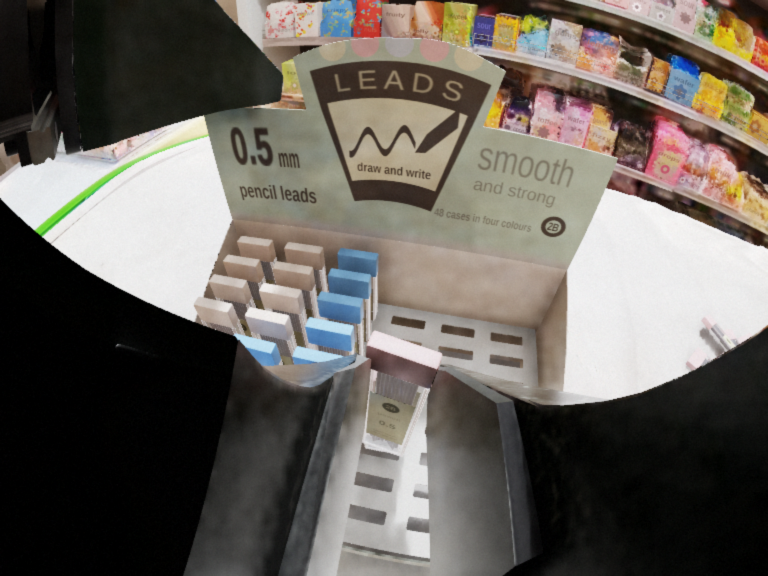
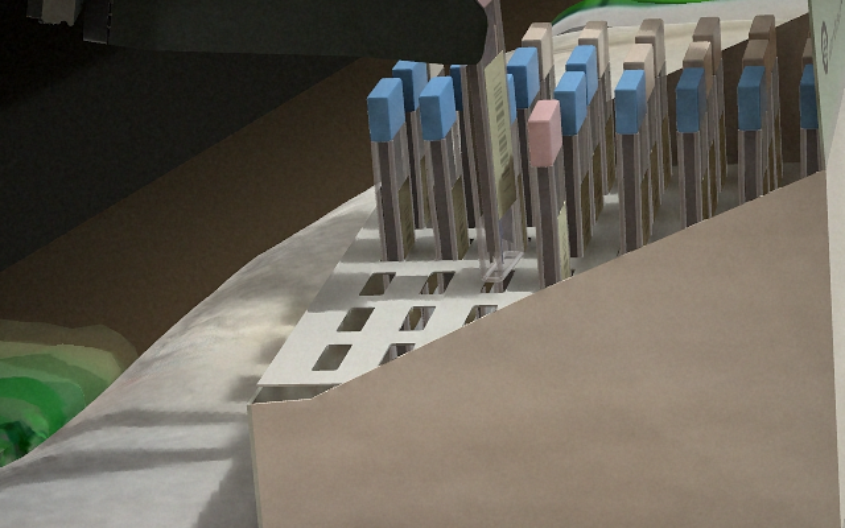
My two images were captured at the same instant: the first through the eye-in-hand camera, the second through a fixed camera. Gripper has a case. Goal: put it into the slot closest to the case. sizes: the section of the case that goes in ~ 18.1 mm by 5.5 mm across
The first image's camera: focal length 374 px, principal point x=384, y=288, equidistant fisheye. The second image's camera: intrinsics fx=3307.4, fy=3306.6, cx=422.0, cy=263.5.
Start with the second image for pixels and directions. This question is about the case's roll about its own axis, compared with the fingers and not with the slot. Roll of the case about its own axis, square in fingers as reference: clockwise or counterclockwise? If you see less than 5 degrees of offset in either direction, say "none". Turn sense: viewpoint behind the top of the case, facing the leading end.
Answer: clockwise
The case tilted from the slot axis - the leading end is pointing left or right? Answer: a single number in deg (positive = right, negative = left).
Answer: 1
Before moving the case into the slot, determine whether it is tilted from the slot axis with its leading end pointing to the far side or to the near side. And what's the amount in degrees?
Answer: far side, 3 degrees
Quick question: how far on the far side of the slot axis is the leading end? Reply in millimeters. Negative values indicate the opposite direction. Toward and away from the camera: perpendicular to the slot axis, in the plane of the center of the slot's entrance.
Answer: -1.8
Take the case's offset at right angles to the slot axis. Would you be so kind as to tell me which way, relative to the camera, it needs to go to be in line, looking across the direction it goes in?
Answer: Away from the camera
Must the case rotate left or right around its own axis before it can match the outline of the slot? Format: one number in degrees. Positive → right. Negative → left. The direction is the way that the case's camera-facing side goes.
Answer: 8
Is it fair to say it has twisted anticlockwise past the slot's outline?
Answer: No
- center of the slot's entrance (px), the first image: x=378, y=450
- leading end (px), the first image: x=383, y=444
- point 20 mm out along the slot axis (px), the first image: x=379, y=433
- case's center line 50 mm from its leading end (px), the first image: x=395, y=391
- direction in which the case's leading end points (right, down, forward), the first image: [-0.07, 0.67, 0.74]
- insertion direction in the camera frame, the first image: [-0.02, 0.69, 0.72]
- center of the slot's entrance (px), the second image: x=497, y=281
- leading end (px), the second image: x=503, y=268
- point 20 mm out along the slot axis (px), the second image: x=491, y=197
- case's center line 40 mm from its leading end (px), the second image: x=487, y=101
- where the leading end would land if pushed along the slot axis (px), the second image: x=504, y=283
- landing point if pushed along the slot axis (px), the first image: x=383, y=447
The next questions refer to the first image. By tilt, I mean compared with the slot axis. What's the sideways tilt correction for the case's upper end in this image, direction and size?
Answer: Left, 3°
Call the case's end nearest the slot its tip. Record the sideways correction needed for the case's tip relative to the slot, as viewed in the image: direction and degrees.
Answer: Right, 3°
